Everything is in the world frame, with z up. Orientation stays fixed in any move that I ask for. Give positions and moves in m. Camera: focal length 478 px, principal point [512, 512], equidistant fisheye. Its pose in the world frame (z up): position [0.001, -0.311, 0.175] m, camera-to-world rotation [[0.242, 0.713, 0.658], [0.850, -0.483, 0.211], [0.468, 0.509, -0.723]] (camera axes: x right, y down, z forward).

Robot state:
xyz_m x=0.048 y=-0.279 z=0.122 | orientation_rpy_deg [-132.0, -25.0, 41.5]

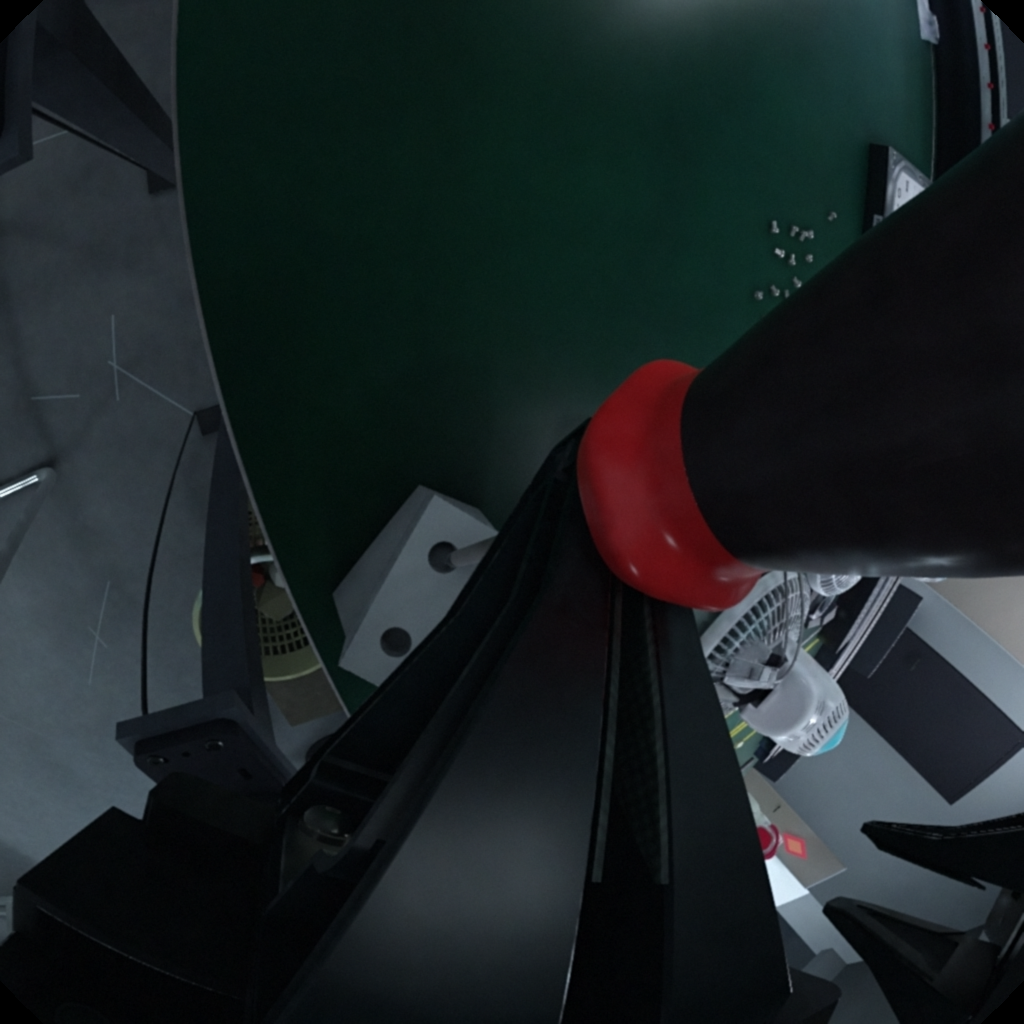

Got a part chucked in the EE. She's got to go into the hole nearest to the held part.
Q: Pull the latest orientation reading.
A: [-132.0, -25.0, 41.5]

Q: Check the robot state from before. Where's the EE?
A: x=0.048 y=-0.279 z=0.122

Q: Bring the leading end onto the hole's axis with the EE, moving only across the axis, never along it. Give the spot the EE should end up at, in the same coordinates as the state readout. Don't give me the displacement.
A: x=0.047 y=-0.279 z=0.122
